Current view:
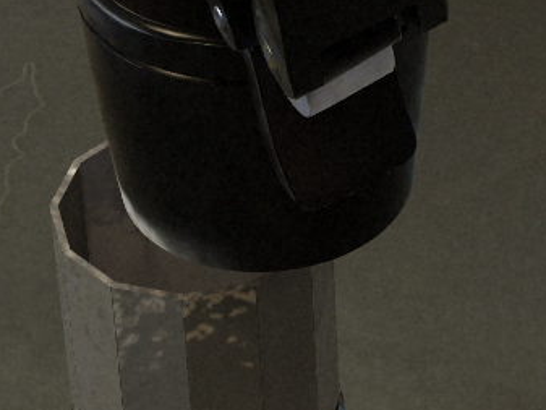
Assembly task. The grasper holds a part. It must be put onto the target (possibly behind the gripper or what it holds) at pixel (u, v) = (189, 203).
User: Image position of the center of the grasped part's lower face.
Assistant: (267, 181)

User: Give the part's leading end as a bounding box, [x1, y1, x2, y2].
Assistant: [121, 91, 412, 277]

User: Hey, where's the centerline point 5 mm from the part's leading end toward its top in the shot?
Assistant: (265, 158)

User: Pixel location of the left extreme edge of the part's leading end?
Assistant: (121, 191)

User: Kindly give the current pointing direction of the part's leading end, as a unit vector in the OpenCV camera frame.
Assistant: [0.04, 0.76, 0.64]

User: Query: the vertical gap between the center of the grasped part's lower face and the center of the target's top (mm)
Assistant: 12.0 mm

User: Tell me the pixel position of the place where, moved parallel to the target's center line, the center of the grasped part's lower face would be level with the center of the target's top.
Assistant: (270, 233)

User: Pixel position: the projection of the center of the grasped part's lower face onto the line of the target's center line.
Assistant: (185, 151)

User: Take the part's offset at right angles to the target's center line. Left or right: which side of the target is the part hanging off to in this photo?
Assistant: right

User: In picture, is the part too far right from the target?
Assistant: Yes

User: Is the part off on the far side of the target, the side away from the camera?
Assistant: No

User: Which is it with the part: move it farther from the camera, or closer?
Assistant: Move it farther from the camera, 9.6 mm.

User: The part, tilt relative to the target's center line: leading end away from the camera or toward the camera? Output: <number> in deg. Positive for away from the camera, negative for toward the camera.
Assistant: -1

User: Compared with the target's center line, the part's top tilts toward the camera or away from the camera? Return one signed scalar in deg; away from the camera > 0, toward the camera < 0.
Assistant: 1
